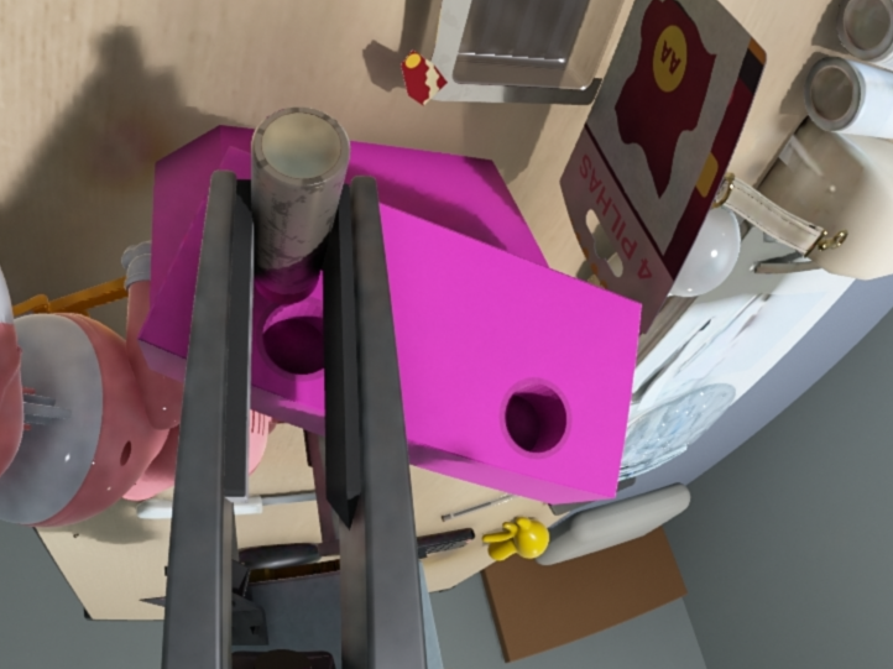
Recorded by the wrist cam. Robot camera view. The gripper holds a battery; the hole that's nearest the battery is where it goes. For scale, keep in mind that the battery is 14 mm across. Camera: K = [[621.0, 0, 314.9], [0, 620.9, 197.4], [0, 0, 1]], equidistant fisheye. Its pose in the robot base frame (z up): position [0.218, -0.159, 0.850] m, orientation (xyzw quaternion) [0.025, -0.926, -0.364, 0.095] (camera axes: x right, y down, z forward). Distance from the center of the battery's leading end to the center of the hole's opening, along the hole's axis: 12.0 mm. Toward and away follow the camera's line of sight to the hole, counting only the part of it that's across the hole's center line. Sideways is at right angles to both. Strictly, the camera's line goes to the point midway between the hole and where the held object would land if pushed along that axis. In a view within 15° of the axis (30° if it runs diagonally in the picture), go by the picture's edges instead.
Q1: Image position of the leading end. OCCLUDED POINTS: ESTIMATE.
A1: x=285, y=276

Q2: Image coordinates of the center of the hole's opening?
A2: x=301, y=337

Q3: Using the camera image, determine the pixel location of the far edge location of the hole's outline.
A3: x=314, y=304

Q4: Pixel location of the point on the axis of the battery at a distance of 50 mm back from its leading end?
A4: x=301, y=145

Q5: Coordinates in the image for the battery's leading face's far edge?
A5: x=297, y=249

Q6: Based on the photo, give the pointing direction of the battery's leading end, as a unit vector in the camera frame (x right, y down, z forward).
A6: [-0.09, 0.48, 0.87]

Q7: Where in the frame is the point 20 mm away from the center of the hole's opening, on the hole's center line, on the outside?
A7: x=315, y=310

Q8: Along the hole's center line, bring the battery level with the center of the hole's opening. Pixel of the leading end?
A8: x=279, y=294

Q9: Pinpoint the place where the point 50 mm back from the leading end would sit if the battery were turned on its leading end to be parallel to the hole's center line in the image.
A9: x=327, y=149

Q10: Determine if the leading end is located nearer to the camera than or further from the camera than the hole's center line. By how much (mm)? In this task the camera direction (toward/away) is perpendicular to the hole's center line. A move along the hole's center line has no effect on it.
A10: Further, 7.5 mm

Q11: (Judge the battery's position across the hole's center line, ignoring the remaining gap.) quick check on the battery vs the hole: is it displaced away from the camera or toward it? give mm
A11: away from the camera, 7.5 mm

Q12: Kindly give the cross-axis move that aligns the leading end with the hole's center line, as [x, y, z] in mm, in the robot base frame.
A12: [-4.0, 3.5, 9.9]

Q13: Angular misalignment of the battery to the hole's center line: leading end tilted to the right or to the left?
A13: Right

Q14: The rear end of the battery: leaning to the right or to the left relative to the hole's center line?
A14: Left

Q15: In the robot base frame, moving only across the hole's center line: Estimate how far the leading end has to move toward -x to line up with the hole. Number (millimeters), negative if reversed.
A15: 4.0

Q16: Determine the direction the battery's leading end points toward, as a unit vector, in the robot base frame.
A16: [-0.07, 0.95, -0.31]

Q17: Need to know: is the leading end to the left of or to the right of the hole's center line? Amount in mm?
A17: Left, 8.4 mm

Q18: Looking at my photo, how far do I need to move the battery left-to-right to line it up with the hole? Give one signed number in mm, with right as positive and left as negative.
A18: +8.4 mm

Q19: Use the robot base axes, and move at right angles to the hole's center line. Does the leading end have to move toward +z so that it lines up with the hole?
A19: Yes
